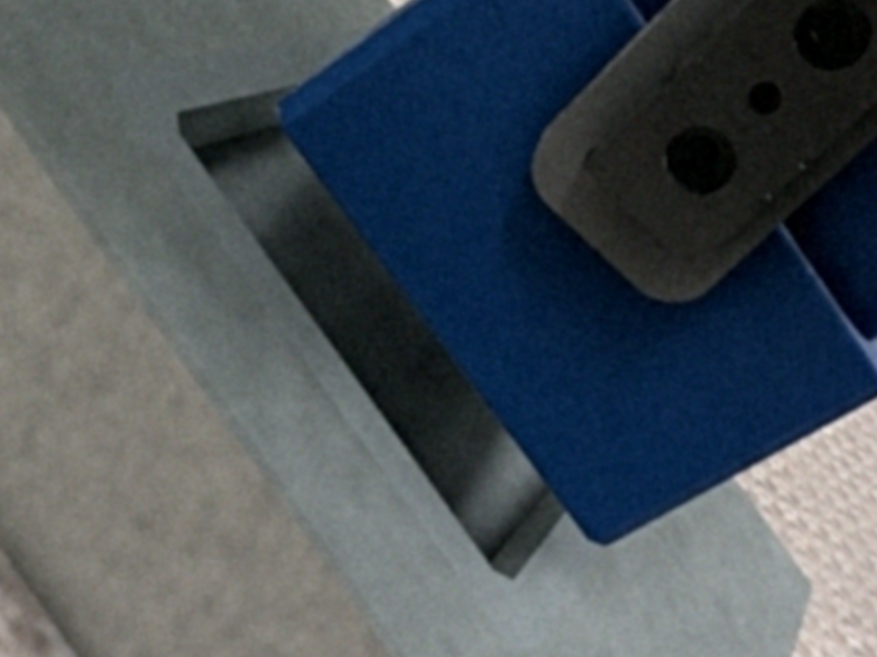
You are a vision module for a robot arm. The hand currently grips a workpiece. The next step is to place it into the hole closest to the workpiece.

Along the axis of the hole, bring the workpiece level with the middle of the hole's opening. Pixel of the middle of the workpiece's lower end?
x=438, y=288
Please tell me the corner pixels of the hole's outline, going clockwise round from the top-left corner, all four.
x=165, y=114, x=383, y=64, x=638, y=417, x=506, y=589
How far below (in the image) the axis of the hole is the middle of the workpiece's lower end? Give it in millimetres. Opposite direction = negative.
0.2
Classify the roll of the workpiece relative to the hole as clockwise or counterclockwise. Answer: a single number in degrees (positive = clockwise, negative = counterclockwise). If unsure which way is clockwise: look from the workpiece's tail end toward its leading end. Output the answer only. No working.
-11
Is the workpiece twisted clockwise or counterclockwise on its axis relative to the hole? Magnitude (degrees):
11° counterclockwise
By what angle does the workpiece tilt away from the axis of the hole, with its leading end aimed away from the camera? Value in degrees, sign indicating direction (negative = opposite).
-5
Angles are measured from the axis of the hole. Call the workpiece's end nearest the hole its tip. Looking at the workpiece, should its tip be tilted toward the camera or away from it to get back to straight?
away
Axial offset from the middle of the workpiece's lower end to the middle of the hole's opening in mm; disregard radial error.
7.3 mm
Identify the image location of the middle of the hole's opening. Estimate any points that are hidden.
x=435, y=287
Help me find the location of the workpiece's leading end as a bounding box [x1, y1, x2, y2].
[264, 15, 632, 560]
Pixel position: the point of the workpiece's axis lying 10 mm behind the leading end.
x=546, y=214
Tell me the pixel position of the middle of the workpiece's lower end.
x=480, y=256
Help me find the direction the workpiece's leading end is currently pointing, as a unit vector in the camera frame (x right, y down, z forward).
[-0.80, 0.51, 0.32]
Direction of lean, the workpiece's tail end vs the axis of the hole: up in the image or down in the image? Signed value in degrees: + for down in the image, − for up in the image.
3
